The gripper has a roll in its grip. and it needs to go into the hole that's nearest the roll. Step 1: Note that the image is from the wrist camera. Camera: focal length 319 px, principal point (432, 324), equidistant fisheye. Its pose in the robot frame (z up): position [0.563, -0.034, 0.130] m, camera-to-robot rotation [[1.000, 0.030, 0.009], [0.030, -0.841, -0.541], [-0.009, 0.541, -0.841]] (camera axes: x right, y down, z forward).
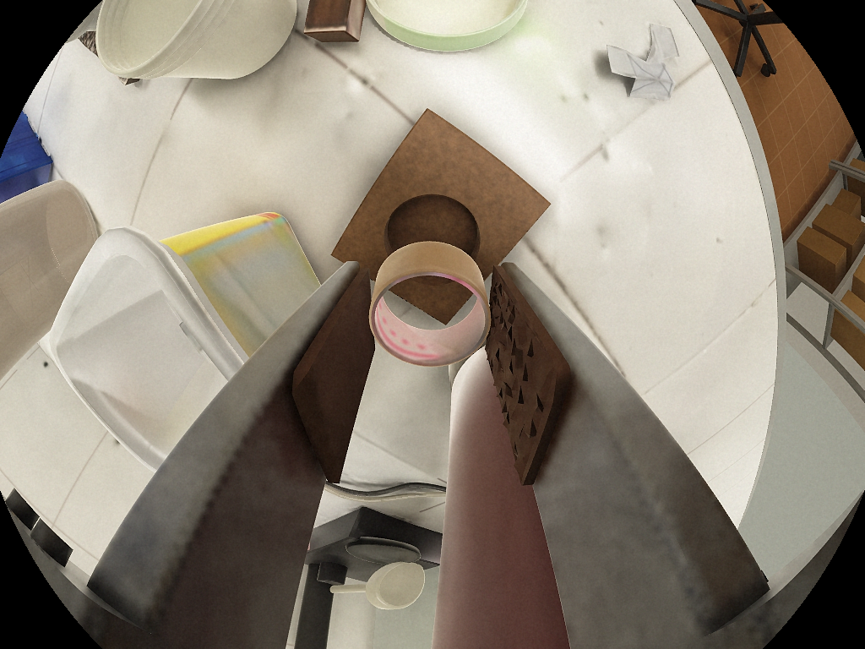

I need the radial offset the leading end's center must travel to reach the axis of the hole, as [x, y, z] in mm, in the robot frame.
[0.1, 4.3, 0.0]
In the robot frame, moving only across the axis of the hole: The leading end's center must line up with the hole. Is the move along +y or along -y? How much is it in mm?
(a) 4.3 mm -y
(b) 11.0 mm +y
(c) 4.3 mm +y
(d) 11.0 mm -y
c
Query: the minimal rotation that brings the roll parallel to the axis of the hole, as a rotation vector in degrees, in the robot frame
[-4, -1, 0]
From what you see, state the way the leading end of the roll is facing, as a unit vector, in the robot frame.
[-0.01, 0.07, -1.00]
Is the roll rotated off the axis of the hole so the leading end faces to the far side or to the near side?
near side
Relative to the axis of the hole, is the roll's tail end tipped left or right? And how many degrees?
right, 0.6°
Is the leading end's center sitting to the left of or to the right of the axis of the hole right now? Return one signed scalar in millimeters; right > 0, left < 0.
-0.1
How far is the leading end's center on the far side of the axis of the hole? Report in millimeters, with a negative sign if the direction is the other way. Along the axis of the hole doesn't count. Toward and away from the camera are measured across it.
+4.3
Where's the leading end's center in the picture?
(429, 291)
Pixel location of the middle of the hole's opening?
(431, 242)
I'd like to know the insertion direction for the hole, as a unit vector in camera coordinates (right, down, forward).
[0.01, -0.54, 0.84]
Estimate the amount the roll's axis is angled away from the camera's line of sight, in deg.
30.9°
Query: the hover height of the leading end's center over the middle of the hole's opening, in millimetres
33.4 mm
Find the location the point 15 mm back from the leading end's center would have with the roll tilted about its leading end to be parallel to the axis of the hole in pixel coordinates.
(428, 318)
